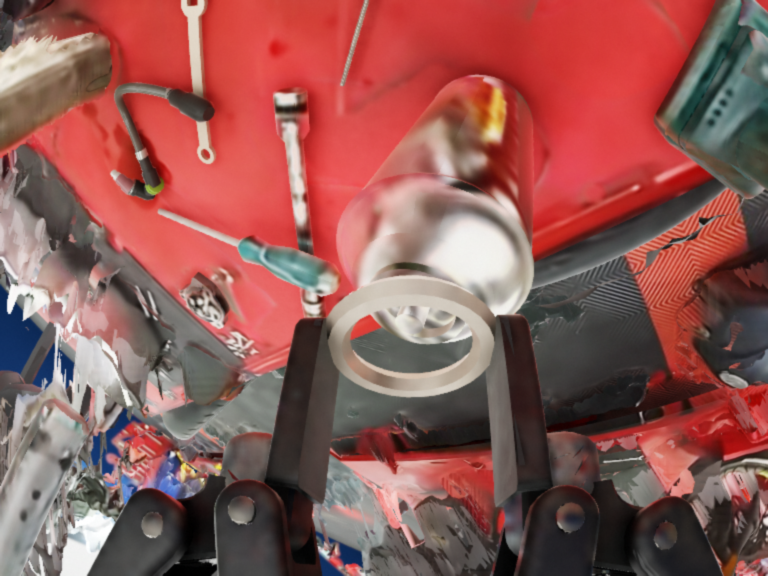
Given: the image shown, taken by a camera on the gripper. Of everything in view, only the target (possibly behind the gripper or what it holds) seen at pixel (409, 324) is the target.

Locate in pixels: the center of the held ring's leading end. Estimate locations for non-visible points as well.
(411, 335)

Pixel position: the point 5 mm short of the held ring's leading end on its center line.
(411, 352)

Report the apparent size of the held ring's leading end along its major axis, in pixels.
167 px

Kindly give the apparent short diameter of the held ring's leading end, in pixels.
109 px

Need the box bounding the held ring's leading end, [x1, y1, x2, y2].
[328, 272, 495, 381]

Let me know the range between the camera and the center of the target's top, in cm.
10.8 cm

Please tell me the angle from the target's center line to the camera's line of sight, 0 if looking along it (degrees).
51 deg

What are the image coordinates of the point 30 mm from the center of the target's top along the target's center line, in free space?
(372, 416)

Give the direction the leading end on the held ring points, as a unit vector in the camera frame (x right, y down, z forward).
[0.06, -0.68, 0.73]

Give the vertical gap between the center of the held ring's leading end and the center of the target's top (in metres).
0.0115 m

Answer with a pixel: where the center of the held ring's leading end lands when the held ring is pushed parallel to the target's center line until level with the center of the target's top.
(423, 302)

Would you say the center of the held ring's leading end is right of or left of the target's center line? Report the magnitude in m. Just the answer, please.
Right, 0.0016 m

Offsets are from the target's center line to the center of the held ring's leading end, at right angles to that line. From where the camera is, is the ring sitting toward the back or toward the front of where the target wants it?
front

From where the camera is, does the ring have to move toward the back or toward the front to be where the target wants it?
back

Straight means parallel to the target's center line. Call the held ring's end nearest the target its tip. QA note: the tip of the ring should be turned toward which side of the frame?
Right

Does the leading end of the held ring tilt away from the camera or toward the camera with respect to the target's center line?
Away

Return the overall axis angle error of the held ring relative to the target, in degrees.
15 deg
